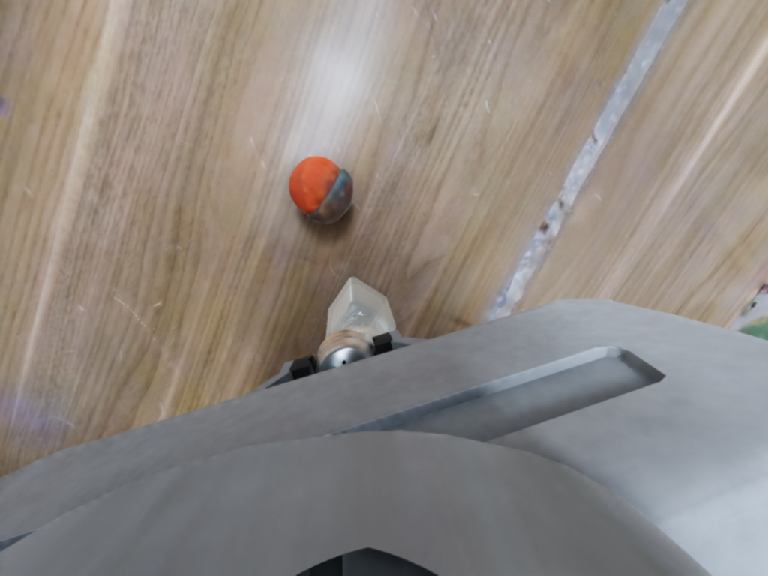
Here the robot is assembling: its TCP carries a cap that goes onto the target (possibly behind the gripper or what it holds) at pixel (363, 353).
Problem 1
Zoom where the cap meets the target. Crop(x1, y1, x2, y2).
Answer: crop(300, 260, 450, 410)
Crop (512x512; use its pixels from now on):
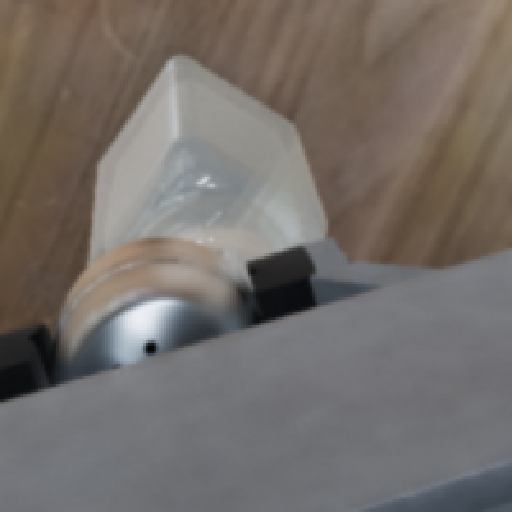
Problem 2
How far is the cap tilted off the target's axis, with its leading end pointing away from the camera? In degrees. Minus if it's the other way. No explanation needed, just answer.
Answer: 7.3
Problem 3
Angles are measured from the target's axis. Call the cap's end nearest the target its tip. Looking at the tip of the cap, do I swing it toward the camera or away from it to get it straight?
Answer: Toward
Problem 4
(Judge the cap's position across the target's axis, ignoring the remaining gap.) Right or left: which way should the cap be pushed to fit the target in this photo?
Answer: It should be pushed to the right.
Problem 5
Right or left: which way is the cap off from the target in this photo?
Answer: It's off to the left.
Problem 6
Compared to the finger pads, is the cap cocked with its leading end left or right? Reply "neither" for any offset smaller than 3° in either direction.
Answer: neither
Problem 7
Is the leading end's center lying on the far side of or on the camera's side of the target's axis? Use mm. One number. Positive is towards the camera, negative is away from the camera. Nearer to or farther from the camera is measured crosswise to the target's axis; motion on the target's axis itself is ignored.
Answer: 1
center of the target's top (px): x=217, y=318
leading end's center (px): x=161, y=335
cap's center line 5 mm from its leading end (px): x=161, y=347
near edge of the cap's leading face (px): x=155, y=237
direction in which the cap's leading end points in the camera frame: [-0.14, -0.12, 0.98]
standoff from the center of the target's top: 5 mm
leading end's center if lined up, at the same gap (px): x=218, y=333
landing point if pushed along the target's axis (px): x=161, y=320
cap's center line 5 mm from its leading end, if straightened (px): x=161, y=351
